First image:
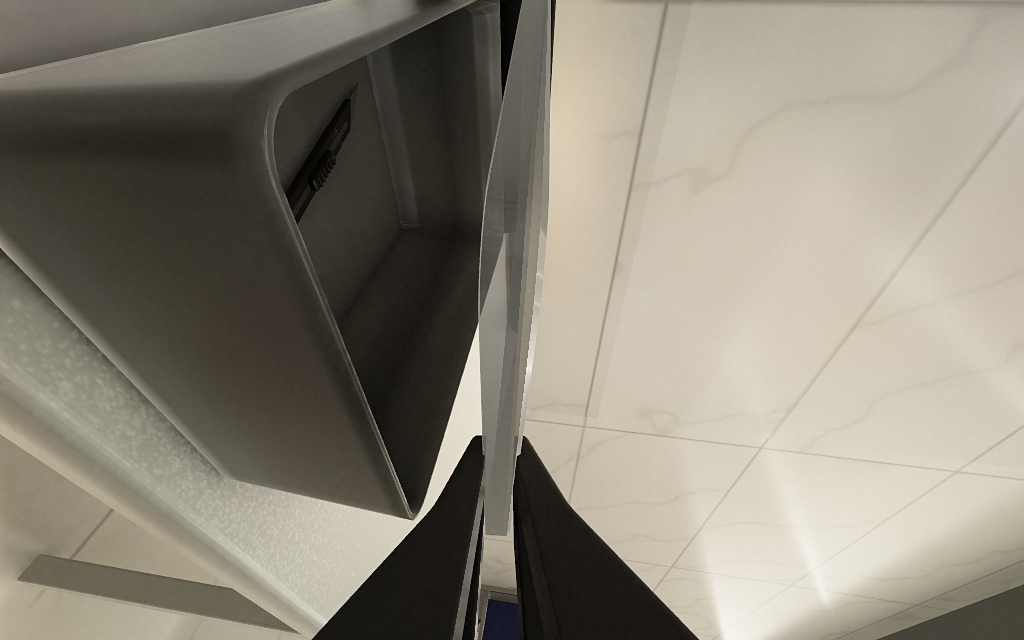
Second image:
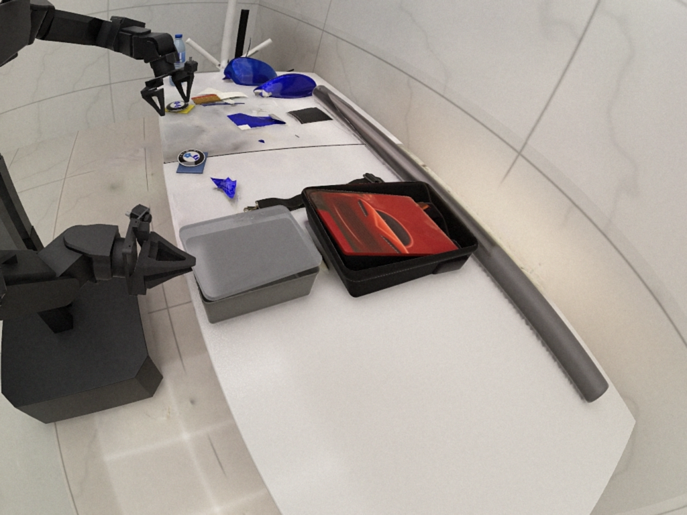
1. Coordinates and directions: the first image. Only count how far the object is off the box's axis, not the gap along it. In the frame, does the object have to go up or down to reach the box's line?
It has to go up in the frame.
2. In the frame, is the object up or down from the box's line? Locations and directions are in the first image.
It's down from the line in the frame.
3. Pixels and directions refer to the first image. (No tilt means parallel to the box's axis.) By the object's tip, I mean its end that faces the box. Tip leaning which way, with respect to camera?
Toward the camera.
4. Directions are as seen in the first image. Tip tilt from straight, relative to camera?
6° toward the camera.
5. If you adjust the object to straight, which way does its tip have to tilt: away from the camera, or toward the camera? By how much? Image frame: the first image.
Away from the camera, 6 degrees
